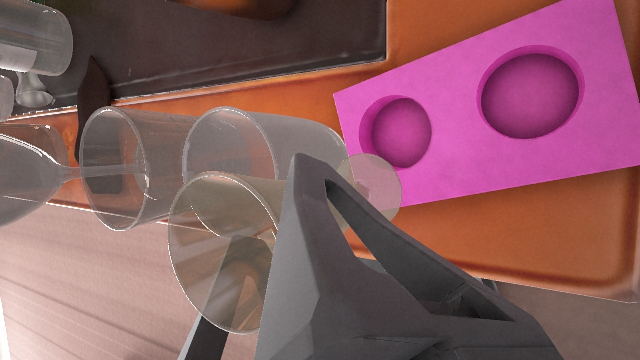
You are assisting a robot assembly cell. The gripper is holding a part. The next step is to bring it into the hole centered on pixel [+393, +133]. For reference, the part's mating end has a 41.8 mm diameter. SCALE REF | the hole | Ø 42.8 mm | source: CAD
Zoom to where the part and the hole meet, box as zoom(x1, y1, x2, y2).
zoom(220, 30, 520, 330)
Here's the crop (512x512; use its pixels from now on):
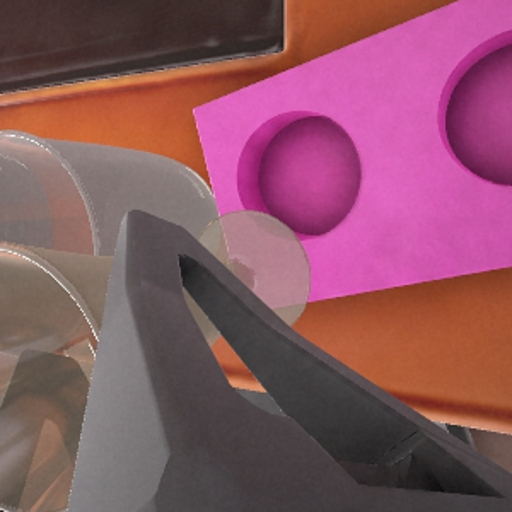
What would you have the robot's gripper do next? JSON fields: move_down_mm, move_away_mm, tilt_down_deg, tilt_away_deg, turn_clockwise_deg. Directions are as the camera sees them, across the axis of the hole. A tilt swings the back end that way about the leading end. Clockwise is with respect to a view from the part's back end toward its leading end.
{"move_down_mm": -28.5, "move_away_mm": -15.0, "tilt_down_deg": 0, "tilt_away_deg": 0, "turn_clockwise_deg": 0}
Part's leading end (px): [248, 275]
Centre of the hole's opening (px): [295, 176]
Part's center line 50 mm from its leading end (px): [166, 305]
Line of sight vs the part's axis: 25°
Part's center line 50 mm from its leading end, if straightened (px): [166, 305]
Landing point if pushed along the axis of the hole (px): [270, 267]
